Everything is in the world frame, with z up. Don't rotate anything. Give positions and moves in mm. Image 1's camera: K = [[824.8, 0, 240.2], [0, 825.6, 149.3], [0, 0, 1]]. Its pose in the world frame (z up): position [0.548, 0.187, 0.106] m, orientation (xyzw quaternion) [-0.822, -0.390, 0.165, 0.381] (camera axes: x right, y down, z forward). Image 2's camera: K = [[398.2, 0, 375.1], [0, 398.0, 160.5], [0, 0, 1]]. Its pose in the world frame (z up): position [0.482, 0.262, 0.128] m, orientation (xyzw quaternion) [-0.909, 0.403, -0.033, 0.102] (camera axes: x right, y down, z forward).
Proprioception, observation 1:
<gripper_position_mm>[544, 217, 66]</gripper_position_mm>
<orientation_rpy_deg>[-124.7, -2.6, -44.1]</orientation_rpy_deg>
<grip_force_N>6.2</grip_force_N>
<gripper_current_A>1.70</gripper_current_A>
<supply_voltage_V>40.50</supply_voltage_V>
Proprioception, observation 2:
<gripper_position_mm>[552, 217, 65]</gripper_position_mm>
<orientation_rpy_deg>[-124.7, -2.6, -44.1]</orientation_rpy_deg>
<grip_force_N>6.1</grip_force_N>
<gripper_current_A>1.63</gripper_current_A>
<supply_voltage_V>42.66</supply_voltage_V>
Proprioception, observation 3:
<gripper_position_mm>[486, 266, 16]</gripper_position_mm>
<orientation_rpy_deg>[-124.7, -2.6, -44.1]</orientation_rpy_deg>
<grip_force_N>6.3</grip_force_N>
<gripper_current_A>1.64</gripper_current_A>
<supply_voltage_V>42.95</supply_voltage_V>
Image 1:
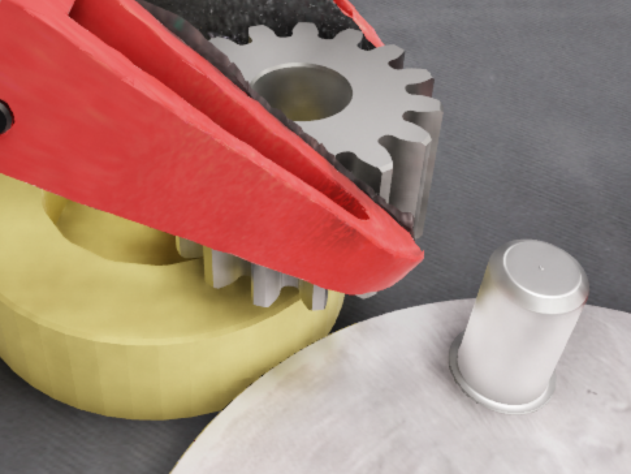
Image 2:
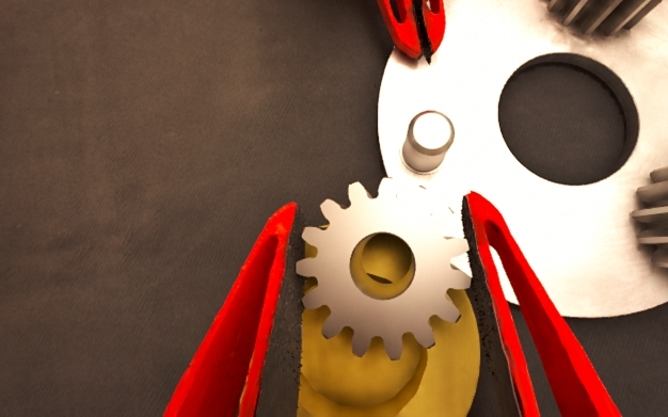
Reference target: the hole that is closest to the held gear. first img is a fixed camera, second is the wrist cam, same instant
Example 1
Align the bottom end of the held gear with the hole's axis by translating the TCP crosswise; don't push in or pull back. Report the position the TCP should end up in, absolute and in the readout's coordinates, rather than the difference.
[461, 256, 16]
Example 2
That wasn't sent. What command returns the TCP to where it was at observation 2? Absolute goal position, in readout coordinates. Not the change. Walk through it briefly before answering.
Now at [486, 266, 16]
Move by [66, -49, 49]
x: 486 + 66 = 552
y: 266 - 49 = 217
z: 16 + 49 = 65
So: [552, 217, 65]
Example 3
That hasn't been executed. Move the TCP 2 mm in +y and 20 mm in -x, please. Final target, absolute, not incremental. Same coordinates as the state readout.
[466, 268, 16]
